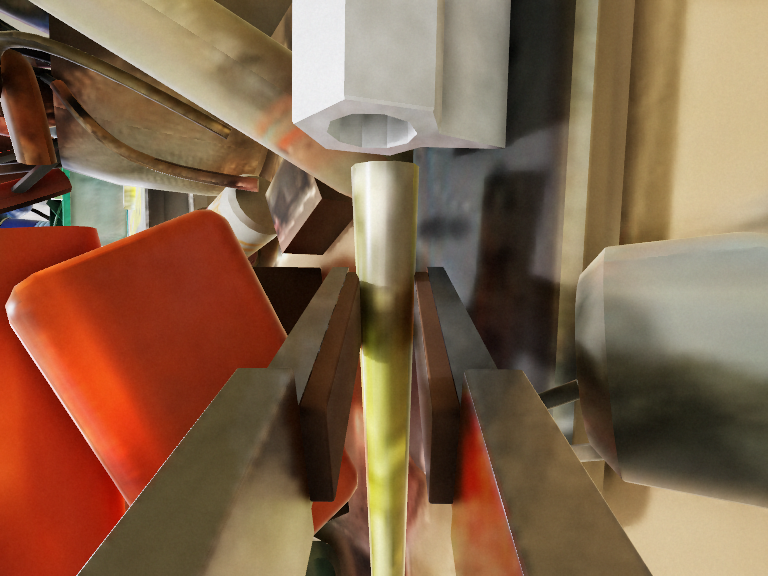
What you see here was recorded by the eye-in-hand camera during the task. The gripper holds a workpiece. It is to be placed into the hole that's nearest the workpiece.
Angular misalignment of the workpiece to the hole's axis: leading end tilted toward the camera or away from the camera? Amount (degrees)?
Toward, 6°
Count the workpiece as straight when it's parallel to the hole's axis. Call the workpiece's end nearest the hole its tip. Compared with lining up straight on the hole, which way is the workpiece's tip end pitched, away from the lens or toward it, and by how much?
Toward the lens, 6°
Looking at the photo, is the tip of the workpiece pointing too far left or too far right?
It's pointing too far left.
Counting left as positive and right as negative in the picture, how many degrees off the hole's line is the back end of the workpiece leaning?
-2°
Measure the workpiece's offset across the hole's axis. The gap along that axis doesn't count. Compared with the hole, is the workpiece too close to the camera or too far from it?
Too close
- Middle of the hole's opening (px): (371, 132)
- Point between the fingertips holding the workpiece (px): (387, 300)
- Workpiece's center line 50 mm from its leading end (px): (386, 389)
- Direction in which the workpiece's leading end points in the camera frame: [-0.01, -0.99, -0.17]
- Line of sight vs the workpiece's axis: 82°
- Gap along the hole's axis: 7.8 mm
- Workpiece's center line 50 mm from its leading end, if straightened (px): (380, 398)
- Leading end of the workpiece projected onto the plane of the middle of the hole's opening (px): (385, 129)
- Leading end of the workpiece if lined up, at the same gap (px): (371, 169)
